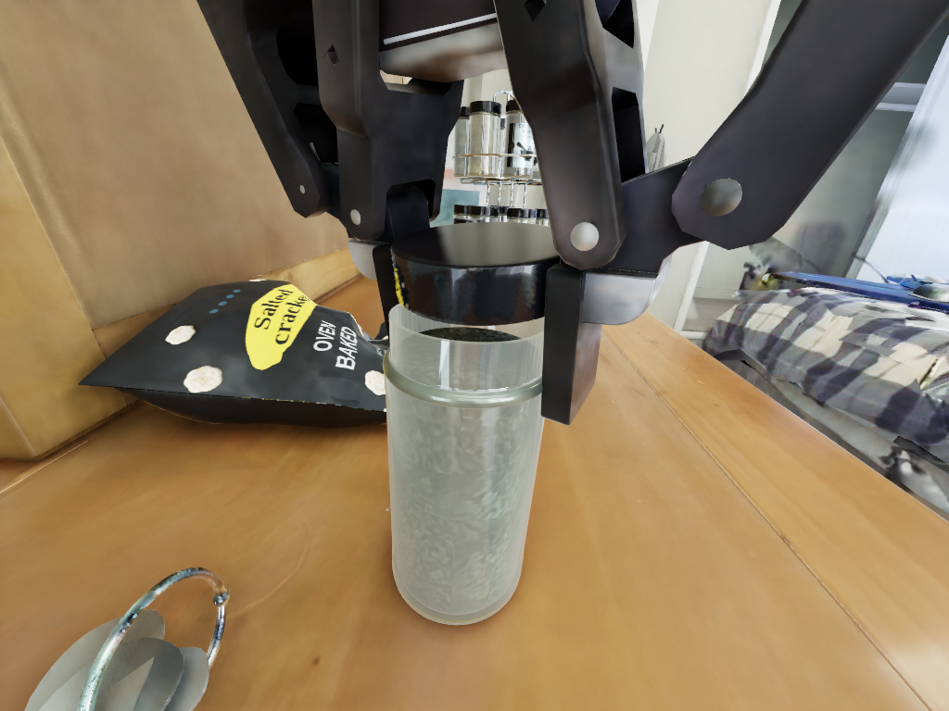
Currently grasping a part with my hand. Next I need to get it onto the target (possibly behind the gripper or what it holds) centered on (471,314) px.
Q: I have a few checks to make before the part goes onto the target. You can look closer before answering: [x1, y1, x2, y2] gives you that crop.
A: [290, 130, 600, 440]
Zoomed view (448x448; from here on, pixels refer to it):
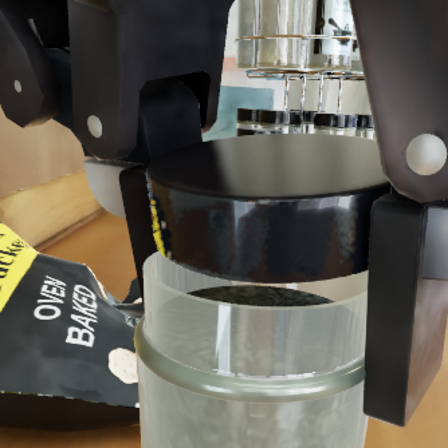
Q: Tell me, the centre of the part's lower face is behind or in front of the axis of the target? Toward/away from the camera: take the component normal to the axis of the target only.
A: behind
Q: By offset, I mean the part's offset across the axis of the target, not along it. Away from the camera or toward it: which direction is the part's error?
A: Away from the camera.
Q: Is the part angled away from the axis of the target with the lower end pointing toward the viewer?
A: no
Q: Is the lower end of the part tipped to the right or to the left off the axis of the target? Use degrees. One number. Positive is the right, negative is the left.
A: 5
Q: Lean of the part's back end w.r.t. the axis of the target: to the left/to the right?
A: left
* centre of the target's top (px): x=262, y=266
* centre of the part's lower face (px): x=282, y=229
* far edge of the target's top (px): x=265, y=238
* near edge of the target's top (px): x=257, y=309
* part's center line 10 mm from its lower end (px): x=281, y=172
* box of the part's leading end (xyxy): [155, 192, 411, 284]
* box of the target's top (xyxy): [144, 238, 381, 310]
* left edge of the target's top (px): x=145, y=259
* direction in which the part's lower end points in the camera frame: [0.03, 0.86, 0.51]
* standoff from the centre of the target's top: 5 mm
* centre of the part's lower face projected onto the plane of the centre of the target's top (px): x=280, y=259
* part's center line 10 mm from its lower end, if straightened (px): x=286, y=171
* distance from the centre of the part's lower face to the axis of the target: 6 mm
